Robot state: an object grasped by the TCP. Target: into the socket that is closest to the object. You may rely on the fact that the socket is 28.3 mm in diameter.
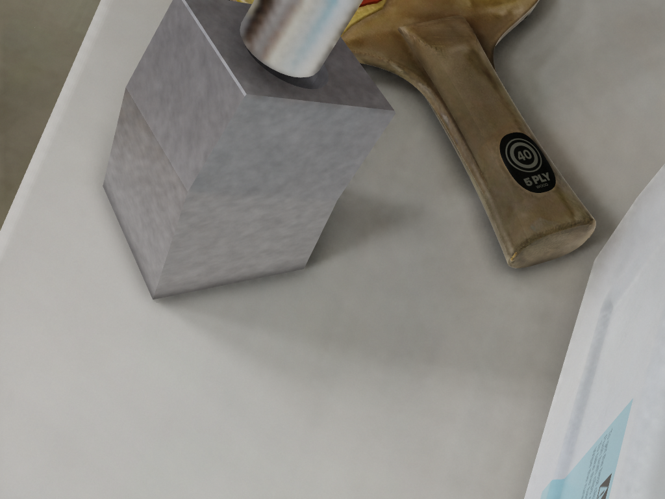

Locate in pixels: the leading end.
(278, 50)
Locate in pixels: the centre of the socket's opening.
(286, 57)
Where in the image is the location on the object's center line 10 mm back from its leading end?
(294, 23)
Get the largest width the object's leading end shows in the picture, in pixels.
90
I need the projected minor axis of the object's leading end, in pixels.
42
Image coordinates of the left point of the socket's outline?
(245, 31)
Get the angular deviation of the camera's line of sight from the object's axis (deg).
62.0
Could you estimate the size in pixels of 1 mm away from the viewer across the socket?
1.5
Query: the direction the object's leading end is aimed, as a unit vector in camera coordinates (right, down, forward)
[-0.48, 0.69, 0.55]
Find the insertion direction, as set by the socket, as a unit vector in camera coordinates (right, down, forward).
[-0.48, 0.70, 0.52]
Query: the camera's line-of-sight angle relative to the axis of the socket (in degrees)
63.8
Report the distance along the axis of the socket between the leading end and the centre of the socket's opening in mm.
5.7 mm
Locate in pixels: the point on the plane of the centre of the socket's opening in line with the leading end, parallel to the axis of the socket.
(269, 65)
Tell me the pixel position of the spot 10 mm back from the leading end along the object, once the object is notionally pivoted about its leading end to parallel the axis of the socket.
(294, 22)
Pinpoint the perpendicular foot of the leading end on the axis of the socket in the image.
(295, 42)
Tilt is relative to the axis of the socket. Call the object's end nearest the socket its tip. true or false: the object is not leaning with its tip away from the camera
false
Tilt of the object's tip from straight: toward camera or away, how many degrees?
Away, 2.0°
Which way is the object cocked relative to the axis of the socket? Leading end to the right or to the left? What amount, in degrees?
0.0°
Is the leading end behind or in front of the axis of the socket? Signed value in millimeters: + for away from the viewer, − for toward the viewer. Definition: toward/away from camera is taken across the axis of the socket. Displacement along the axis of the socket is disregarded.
-10.5
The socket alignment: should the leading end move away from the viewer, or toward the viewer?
away
